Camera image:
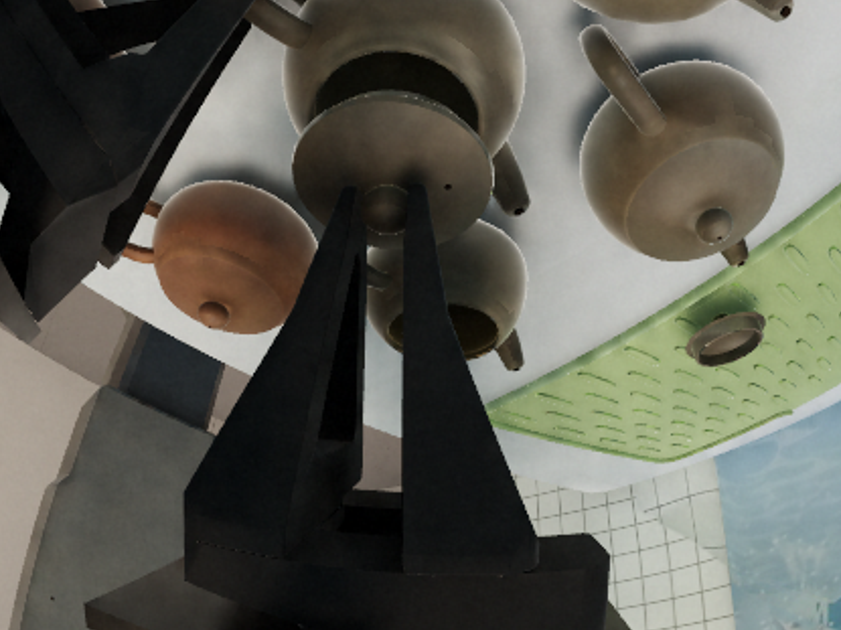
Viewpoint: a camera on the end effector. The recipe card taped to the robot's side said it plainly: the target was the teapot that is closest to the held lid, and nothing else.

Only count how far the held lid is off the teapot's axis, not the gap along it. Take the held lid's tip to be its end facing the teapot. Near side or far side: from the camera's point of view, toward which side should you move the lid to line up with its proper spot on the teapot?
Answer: Near side
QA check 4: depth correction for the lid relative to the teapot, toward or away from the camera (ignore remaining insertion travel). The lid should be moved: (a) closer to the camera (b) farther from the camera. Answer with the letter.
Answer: a
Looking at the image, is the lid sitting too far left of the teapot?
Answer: No
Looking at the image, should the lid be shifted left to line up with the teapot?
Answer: Yes
